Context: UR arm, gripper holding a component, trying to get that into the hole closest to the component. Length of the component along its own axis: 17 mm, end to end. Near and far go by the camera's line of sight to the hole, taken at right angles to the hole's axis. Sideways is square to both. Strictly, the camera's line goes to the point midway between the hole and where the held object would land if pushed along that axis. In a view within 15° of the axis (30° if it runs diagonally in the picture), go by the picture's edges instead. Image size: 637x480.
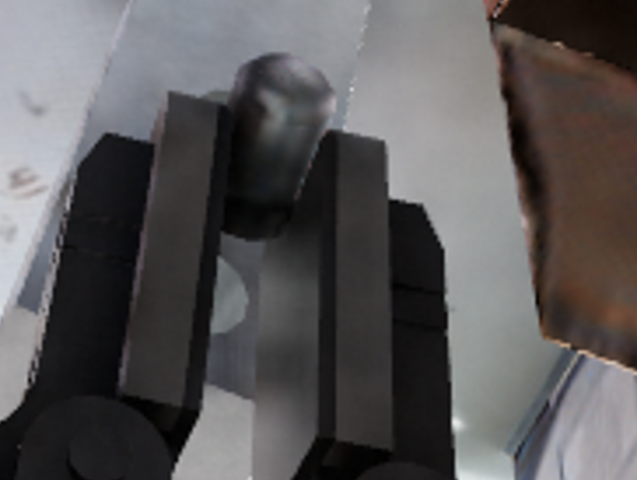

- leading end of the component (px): [243, 205]
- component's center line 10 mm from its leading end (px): [270, 132]
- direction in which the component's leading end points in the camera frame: [-0.24, 0.76, 0.60]
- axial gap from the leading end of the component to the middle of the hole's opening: 16.8 mm
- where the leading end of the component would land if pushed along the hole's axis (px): [187, 305]
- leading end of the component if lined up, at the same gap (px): [250, 188]
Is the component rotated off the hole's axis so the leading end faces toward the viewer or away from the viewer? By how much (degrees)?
toward, 2.2°
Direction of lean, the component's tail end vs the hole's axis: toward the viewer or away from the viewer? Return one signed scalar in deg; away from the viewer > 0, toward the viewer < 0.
2.2
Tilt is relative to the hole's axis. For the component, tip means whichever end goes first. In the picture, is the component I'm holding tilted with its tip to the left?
No
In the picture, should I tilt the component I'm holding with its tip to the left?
Yes
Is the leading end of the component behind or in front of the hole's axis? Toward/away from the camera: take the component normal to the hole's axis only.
in front
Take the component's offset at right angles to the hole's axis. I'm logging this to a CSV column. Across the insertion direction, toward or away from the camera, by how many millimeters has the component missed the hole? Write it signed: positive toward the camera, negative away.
2.8
